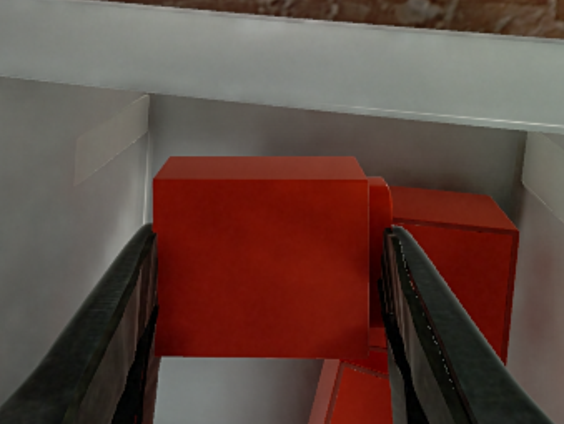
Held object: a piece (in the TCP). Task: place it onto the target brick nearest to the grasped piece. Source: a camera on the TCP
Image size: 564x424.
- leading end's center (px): (262, 232)
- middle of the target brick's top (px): (400, 287)
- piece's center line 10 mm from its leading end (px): (261, 254)
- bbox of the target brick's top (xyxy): [288, 206, 521, 371]
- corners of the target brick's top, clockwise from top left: (296, 206), (521, 229), (507, 371), (288, 341)
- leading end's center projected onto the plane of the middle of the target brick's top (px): (267, 210)
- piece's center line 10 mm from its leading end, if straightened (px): (256, 257)
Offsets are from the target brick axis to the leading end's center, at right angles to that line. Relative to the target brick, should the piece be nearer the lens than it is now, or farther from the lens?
Farther
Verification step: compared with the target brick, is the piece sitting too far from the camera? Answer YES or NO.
NO
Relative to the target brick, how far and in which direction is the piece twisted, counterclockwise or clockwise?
It's twisted 4° counterclockwise.
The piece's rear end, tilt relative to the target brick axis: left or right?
right
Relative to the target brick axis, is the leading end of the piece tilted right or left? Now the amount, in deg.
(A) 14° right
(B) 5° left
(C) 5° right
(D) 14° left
B
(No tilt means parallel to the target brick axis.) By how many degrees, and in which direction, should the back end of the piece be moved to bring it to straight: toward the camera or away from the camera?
3°, away from the camera
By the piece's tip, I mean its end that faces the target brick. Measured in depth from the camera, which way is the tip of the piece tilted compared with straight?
Away from the camera
